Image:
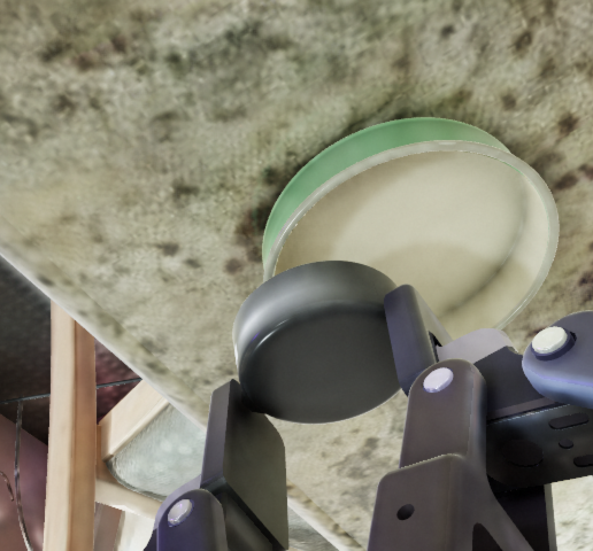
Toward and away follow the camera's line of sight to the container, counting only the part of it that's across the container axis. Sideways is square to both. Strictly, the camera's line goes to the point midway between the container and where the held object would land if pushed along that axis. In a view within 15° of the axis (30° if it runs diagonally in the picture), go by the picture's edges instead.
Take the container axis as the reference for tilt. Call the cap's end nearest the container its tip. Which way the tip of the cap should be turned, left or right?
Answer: It should be turned to the left.

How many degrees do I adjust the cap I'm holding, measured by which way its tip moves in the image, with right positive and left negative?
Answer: -2°

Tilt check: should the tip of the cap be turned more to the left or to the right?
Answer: left

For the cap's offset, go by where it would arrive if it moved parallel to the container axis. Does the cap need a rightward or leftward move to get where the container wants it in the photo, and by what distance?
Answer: Rightward, 25 mm

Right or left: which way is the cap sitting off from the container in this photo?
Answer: left
